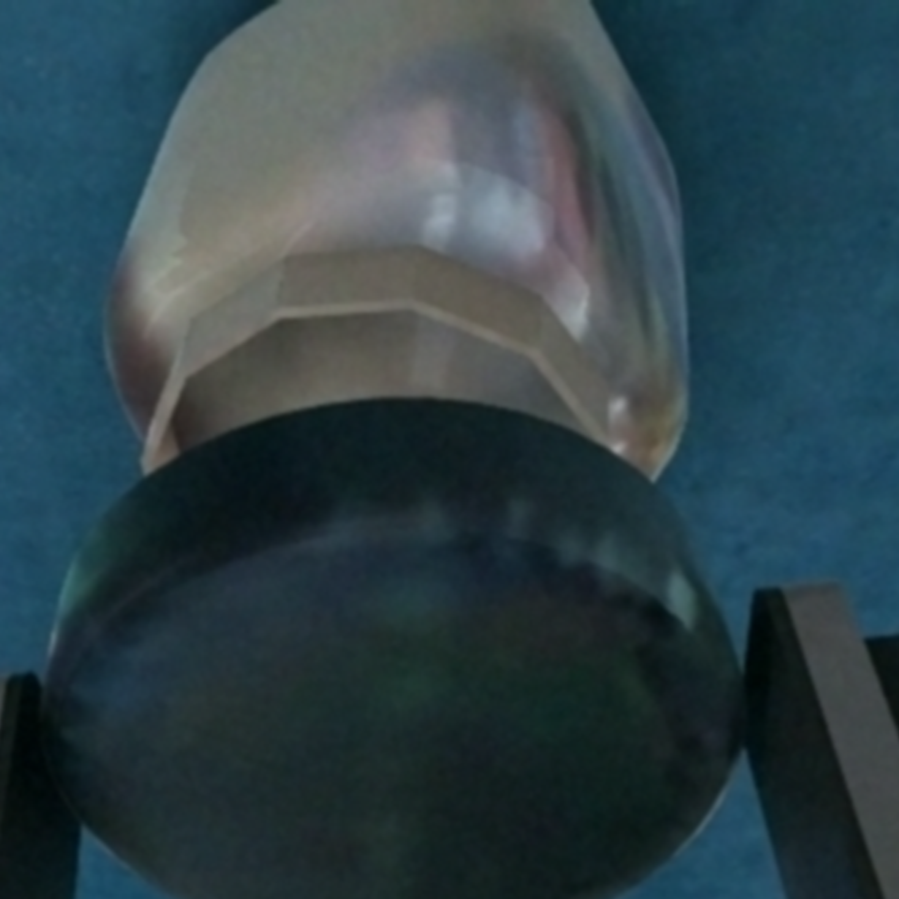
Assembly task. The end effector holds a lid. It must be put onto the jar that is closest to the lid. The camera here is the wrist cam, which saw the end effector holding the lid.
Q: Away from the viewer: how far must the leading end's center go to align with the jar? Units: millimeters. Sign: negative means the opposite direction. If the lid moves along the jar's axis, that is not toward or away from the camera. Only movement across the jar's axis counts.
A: 17.9
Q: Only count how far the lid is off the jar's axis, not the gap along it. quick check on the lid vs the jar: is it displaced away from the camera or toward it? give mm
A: toward the camera, 17.9 mm
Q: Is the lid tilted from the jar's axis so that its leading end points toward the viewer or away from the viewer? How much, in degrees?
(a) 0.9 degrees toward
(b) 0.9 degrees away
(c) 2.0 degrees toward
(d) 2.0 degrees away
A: d
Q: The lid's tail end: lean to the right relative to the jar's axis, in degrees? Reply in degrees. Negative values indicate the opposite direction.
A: 7.4
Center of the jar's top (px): (374, 498)
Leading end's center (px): (385, 670)
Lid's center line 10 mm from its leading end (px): (390, 745)
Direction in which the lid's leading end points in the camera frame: [0.01, -0.74, 0.67]
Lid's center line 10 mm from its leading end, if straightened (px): (376, 747)
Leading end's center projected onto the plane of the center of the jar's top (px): (417, 391)
